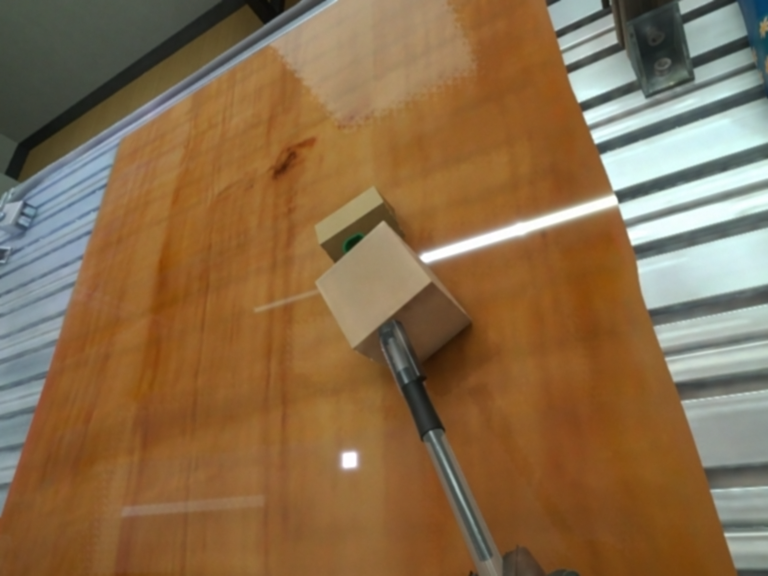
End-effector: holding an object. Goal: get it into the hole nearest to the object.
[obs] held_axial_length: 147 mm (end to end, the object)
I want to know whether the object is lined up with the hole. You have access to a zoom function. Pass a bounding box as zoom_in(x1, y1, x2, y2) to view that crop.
zoom_in(280, 170, 560, 450)
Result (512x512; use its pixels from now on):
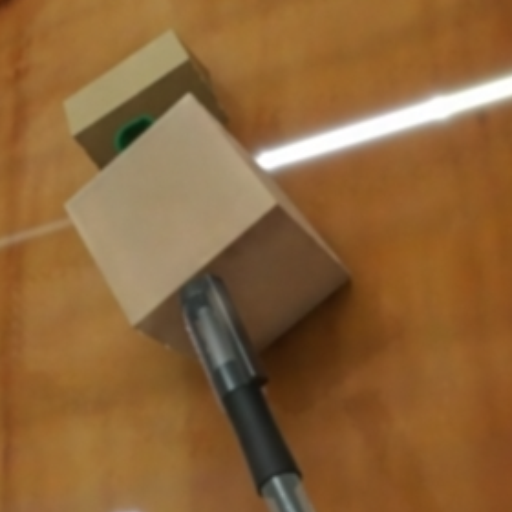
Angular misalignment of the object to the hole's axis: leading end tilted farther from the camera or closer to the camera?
closer
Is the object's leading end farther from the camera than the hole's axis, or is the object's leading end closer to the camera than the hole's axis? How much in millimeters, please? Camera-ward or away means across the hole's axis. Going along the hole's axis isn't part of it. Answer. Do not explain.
0 mm
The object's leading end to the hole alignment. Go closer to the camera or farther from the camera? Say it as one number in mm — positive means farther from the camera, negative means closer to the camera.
0
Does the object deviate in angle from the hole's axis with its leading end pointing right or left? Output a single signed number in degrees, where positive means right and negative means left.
-1.6
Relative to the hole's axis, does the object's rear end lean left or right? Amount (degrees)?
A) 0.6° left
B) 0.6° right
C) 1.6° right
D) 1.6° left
C
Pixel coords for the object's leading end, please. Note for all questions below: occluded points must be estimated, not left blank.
(198, 288)
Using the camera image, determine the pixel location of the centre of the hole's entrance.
(138, 138)
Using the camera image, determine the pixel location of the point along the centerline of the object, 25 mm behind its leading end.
(226, 352)
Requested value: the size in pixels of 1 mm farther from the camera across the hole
2.3
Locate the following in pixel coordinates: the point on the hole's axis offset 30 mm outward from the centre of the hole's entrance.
(152, 173)
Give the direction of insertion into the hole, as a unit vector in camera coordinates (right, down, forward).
[-0.22, -0.50, 0.84]
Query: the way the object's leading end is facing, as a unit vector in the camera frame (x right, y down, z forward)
[-0.30, -0.63, 0.72]
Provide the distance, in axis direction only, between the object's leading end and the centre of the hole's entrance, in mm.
102
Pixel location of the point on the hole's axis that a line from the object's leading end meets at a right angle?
(197, 287)
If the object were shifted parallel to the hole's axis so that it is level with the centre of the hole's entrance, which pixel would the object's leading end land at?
(139, 139)
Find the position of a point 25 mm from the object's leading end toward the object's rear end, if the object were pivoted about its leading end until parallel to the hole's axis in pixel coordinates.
(219, 341)
